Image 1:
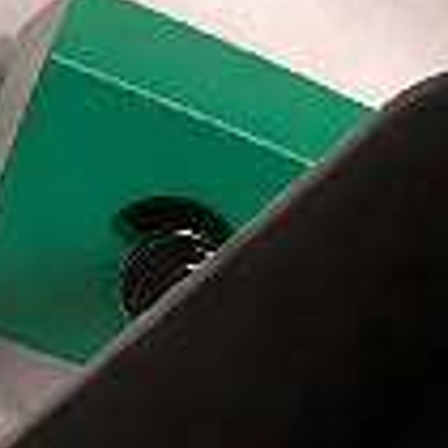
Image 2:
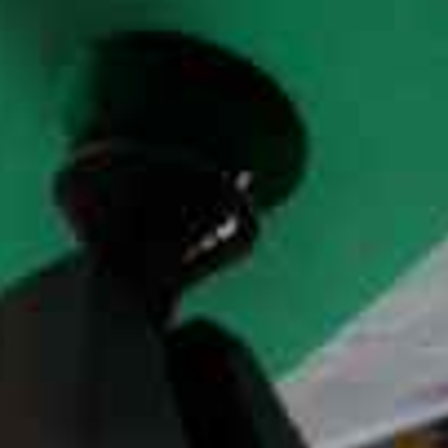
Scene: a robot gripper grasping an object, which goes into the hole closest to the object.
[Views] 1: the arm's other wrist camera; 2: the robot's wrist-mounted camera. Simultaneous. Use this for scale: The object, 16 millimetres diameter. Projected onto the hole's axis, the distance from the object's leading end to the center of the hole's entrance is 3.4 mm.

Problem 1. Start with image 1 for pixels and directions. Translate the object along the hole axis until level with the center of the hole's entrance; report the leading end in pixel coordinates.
(172, 253)
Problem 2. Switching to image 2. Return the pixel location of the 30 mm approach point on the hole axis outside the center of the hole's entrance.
(38, 445)
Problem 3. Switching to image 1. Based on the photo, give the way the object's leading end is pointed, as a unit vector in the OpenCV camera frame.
[-0.20, -0.57, 0.80]
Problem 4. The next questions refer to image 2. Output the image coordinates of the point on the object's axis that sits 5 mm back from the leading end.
(151, 222)
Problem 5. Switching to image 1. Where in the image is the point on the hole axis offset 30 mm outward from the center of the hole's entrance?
(151, 419)
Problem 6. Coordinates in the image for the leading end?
(170, 269)
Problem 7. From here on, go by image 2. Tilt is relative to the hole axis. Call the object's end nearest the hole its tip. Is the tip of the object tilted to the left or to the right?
The tip is tilted to the left.
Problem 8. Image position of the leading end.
(167, 164)
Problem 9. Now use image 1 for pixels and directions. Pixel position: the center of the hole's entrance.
(169, 253)
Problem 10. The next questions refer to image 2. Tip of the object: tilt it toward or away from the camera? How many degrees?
Away, 15°
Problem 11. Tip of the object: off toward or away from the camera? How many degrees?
Toward, 15°
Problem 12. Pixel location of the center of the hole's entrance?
(181, 130)
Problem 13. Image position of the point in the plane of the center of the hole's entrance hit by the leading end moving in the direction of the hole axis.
(180, 134)
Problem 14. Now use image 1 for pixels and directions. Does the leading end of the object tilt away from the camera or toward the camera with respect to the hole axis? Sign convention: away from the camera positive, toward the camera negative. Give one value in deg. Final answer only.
+5
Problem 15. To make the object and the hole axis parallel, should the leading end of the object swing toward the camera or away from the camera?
Toward
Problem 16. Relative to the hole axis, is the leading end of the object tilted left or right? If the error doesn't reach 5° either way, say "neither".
Left
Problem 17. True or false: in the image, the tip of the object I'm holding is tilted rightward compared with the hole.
False
